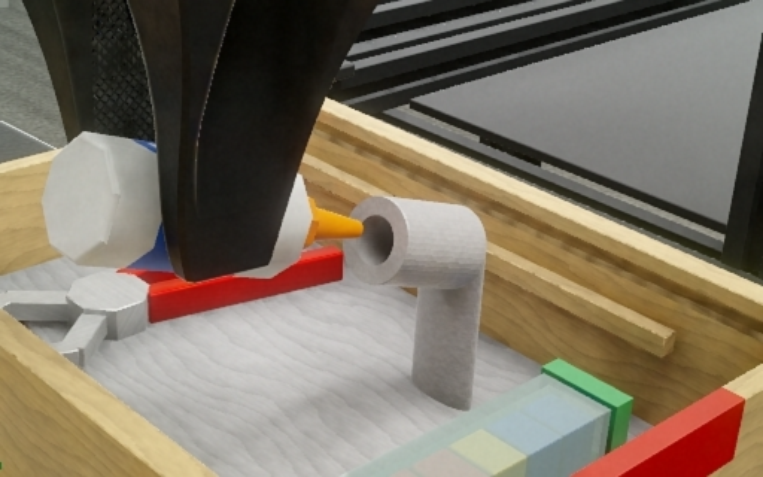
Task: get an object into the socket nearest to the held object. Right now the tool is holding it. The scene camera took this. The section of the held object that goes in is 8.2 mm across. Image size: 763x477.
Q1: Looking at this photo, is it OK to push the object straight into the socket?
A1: No. Shift the object 2 mm toward the bottom of the picture and 3 mm toward the viewer. Then push it straight in.
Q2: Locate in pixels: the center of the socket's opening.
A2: (374, 240)
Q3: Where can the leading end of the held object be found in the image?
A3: (357, 229)
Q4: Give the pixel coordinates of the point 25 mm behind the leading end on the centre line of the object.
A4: (278, 220)
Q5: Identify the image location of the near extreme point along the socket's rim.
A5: (393, 242)
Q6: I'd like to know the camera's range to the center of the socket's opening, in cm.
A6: 31.4 cm
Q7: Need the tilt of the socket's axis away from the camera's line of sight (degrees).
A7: 42
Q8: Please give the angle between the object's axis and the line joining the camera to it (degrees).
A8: 44
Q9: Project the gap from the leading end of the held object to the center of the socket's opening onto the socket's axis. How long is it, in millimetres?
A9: 3 mm
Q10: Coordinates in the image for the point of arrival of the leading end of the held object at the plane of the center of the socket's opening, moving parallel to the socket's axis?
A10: (367, 230)
